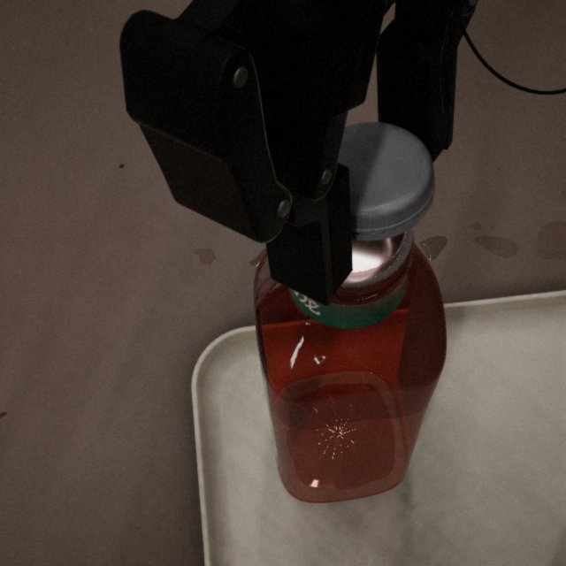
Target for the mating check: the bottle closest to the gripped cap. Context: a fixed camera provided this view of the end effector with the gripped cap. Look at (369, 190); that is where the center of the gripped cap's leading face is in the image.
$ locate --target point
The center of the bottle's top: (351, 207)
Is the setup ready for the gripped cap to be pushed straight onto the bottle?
No. Tilt the gripped cap's rear end 5° to the right and 10° nearer to the camera, pivoting on its lower end. Move the gripped cap 5.3 mm to the left and 2.4 mm nearer to the camera. Then push it straight on.
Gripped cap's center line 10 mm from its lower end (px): (368, 169)
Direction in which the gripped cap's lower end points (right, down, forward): [0.11, 0.59, 0.80]
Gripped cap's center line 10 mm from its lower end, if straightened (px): (371, 173)
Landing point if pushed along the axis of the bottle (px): (368, 201)
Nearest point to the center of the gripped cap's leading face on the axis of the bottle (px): (351, 196)
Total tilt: 11°
